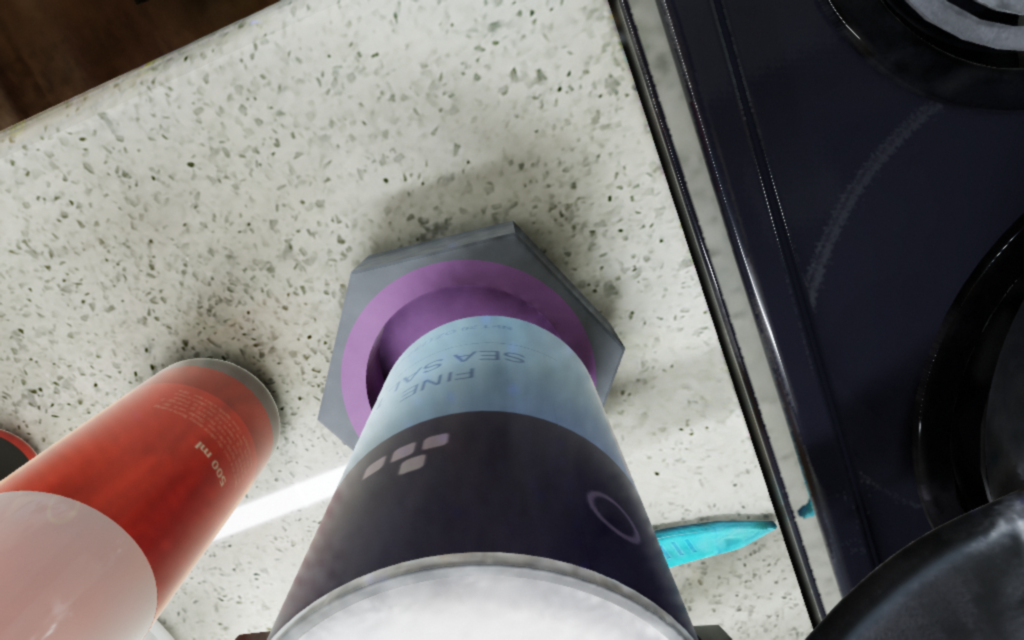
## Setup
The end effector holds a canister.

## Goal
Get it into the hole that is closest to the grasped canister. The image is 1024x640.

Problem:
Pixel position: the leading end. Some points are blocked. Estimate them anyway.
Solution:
(489,422)
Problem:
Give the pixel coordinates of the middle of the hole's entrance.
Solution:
(469,385)
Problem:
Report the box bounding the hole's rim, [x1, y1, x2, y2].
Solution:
[365, 285, 571, 475]
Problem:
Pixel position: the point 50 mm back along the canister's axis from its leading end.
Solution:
(489,495)
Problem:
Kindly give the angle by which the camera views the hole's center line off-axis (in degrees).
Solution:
22.8°
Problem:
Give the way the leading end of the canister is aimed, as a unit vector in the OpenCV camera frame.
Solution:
[-0.03, -0.28, 0.96]
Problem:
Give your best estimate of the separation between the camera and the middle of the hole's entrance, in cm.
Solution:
26.7 cm
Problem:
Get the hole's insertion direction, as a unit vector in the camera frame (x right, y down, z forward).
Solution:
[-0.02, -0.29, 0.96]
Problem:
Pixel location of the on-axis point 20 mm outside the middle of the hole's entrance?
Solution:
(467,404)
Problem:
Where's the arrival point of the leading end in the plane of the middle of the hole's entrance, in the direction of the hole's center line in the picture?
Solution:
(490,387)
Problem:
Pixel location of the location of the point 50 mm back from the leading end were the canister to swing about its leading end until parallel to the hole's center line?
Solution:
(487,496)
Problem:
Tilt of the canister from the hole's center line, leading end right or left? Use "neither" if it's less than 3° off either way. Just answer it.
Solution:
neither
